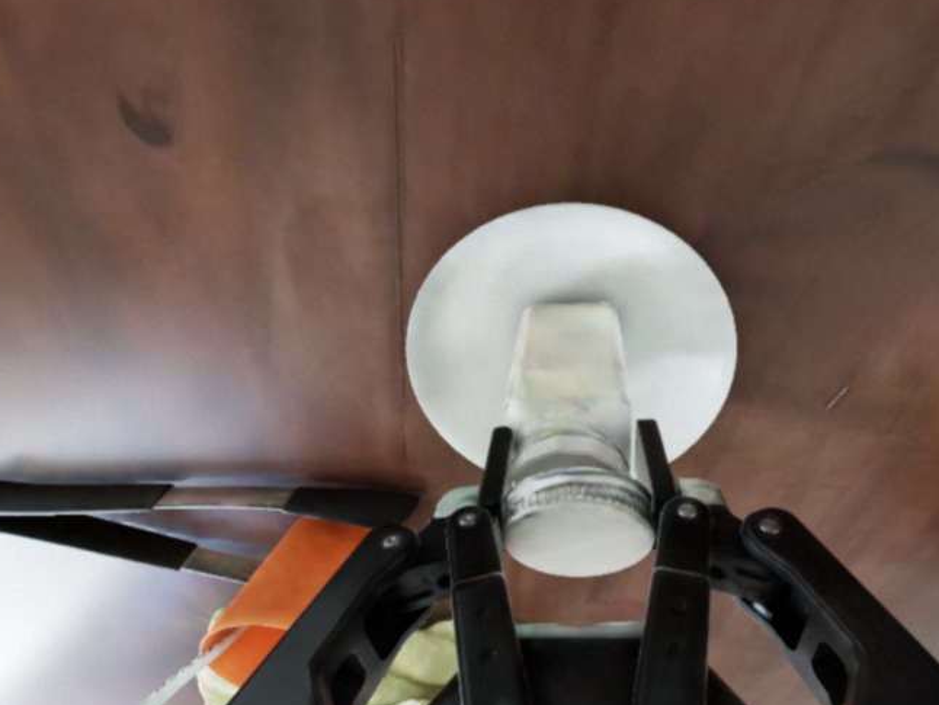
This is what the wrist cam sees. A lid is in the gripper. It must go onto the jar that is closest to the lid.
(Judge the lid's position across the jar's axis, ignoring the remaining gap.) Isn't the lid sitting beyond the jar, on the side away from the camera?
No
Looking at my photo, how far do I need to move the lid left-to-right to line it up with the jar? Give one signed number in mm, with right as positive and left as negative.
-3 mm
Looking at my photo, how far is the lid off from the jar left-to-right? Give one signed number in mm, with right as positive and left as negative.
+3 mm
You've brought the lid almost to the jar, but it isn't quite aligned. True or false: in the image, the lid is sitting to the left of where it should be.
False
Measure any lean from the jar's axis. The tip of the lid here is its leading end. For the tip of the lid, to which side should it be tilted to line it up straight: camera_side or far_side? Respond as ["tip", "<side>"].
["tip", "far_side"]
